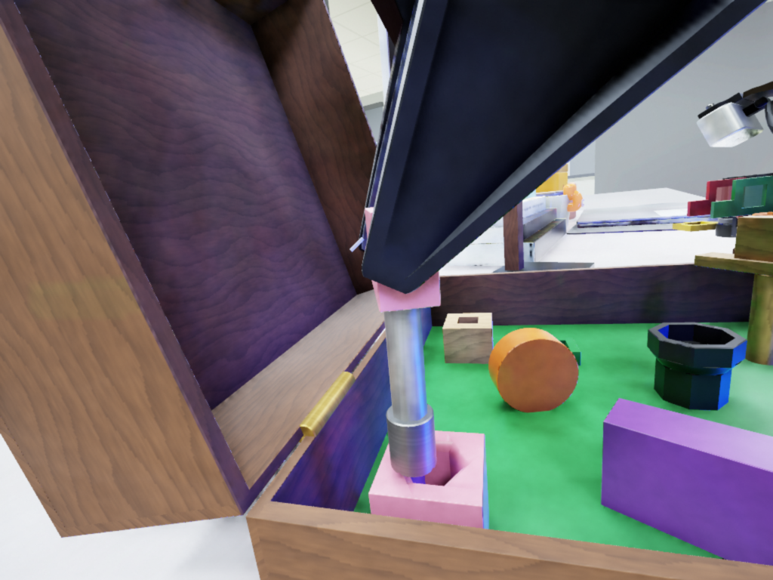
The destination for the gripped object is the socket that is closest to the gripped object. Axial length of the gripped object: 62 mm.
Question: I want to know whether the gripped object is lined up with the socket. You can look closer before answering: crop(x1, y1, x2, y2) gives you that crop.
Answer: crop(300, 290, 560, 550)
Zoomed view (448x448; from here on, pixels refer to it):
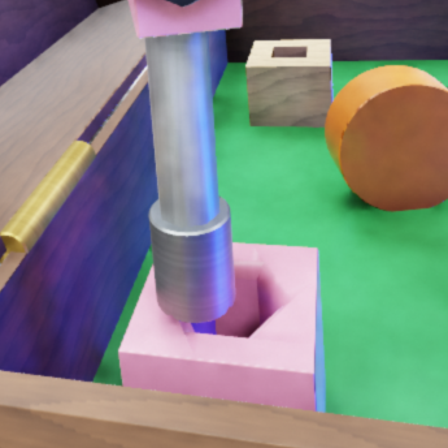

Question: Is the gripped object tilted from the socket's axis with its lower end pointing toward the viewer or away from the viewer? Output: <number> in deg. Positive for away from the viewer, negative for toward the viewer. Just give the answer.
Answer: 0

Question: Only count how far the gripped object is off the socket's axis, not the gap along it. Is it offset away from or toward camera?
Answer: Toward

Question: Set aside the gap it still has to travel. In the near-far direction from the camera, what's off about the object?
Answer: It's too near the camera.

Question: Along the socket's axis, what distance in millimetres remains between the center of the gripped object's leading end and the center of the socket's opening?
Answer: 2.0 mm

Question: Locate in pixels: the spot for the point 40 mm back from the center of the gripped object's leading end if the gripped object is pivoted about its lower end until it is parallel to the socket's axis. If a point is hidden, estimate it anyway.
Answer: (168, 30)

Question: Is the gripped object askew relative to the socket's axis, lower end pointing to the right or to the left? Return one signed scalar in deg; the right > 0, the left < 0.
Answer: -1

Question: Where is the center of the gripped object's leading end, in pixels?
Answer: (195, 296)

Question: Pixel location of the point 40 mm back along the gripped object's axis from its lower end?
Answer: (175, 30)

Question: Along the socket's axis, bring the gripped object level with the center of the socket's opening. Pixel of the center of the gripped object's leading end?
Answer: (197, 307)

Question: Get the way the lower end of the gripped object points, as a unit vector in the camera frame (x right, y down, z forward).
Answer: [0.08, 0.97, 0.24]

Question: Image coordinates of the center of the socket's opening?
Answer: (226, 294)

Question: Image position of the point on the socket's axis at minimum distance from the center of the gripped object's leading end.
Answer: (225, 282)
